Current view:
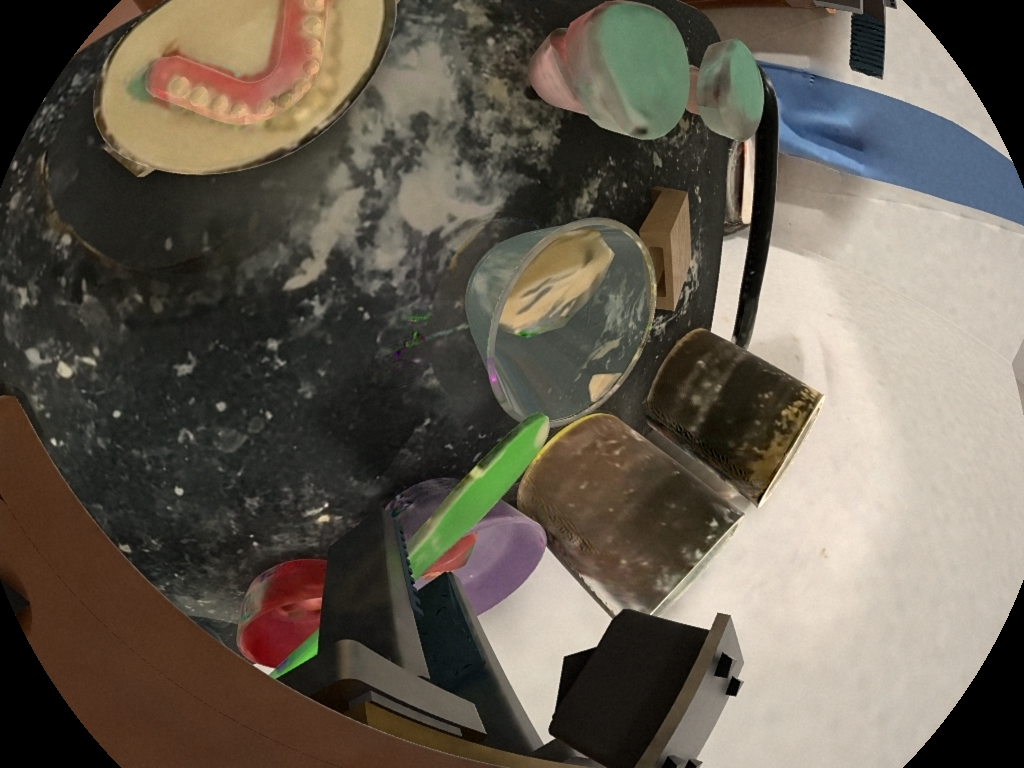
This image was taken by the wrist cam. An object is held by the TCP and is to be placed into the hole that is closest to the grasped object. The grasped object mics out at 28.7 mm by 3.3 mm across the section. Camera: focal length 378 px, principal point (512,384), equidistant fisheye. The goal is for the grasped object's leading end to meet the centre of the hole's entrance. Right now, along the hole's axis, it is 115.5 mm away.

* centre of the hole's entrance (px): (658,272)
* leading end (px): (547,422)
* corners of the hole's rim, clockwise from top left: (648,246), (662,247), (666,297), (653,295)
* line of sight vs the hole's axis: 35 degrees
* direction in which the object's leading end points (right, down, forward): [0.65, -0.62, 0.44]
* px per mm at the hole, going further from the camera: 1.4
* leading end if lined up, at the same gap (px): (577,441)
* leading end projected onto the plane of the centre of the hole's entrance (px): (638,259)
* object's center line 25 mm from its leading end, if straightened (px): (513,477)
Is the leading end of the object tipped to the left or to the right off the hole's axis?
right
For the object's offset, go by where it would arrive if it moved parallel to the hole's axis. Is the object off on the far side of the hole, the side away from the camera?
No
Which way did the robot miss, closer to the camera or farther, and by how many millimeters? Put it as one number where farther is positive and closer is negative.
-1.8 mm
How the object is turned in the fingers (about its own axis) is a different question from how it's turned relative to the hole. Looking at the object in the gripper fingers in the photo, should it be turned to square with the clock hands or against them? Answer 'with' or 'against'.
against
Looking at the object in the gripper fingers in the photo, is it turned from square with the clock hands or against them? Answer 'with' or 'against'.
with
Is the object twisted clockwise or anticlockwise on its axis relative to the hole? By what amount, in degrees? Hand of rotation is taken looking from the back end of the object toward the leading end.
12 degrees clockwise
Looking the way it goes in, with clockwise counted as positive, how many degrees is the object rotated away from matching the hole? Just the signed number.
+12
